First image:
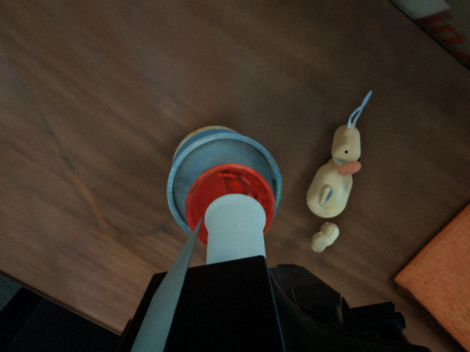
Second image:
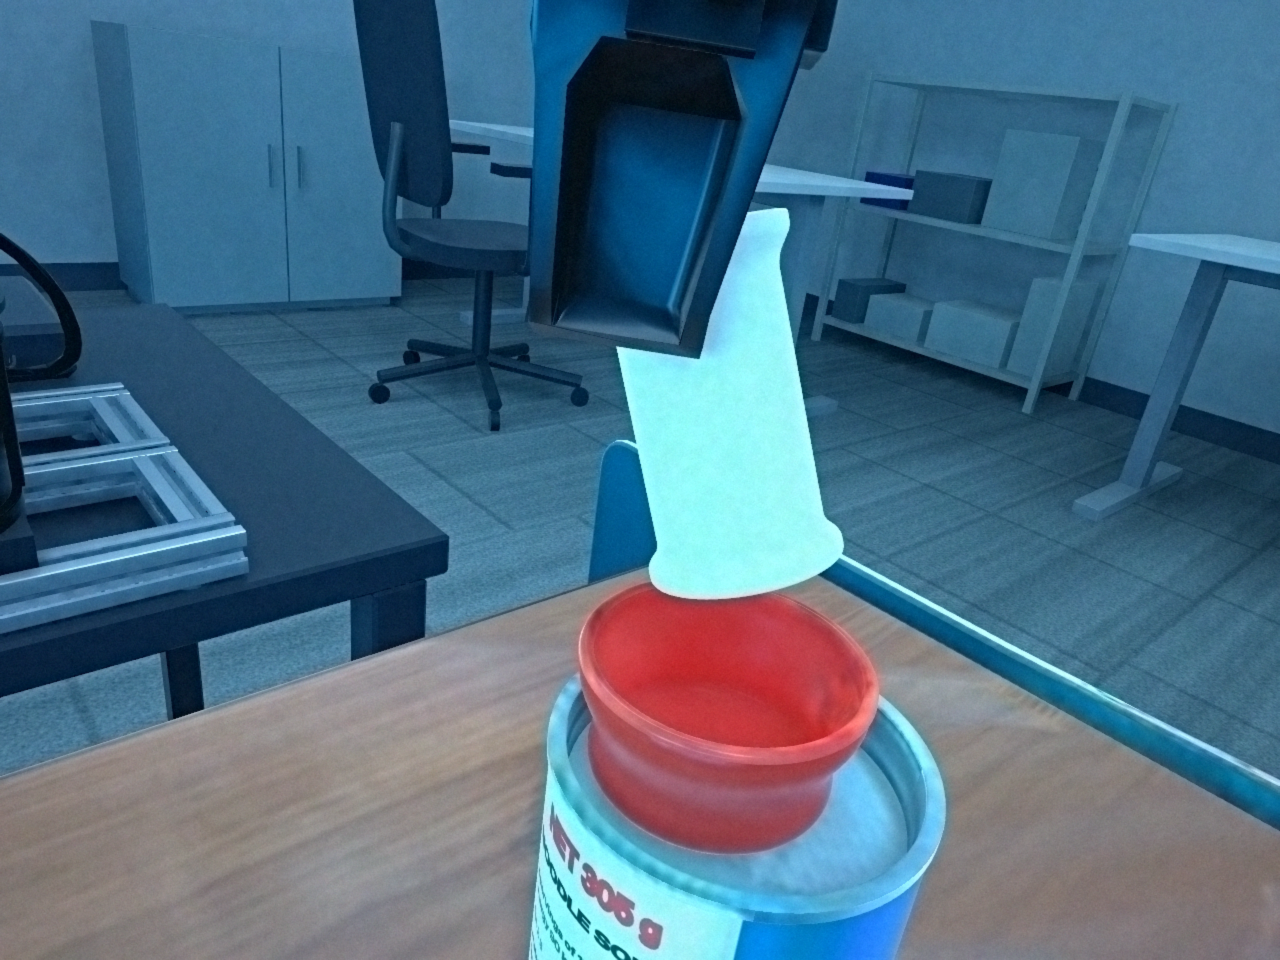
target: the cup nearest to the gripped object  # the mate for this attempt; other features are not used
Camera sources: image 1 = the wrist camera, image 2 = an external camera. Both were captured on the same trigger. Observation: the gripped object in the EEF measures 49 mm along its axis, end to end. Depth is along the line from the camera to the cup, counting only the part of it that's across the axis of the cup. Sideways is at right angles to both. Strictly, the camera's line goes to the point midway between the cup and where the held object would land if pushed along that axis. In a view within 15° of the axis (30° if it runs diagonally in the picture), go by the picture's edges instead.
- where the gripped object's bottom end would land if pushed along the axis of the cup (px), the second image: (728, 651)
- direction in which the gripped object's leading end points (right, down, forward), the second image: [0.21, 0.96, 0.21]
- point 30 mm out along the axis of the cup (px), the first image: (239, 227)
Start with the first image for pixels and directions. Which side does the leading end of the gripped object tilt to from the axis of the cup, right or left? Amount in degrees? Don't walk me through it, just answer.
right, 14 deg
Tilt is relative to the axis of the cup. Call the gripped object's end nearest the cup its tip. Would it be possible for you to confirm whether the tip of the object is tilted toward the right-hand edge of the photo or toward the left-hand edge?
It is tilted toward the right-hand edge.
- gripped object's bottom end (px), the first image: (235, 218)
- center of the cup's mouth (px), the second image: (728, 651)
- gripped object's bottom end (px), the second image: (746, 562)
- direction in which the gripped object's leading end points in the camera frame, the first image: [-0.02, -0.53, 0.85]
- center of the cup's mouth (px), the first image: (231, 208)
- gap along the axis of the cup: 16 mm
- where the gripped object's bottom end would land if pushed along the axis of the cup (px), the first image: (231, 208)
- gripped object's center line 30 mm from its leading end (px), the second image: (708, 366)
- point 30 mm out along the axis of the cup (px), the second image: (762, 479)
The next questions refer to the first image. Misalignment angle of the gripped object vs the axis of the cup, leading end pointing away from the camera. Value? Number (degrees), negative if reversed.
-17
